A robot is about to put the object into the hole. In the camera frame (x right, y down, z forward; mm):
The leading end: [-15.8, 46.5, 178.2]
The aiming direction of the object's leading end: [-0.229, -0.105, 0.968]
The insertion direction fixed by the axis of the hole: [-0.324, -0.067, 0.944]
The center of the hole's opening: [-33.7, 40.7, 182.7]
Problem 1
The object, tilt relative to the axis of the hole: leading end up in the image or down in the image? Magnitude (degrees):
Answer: 2 degrees up

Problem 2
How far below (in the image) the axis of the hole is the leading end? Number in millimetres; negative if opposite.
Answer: 5.5

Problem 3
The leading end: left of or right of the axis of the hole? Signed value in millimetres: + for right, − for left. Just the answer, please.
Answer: 15.3

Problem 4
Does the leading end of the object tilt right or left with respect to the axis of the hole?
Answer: Right
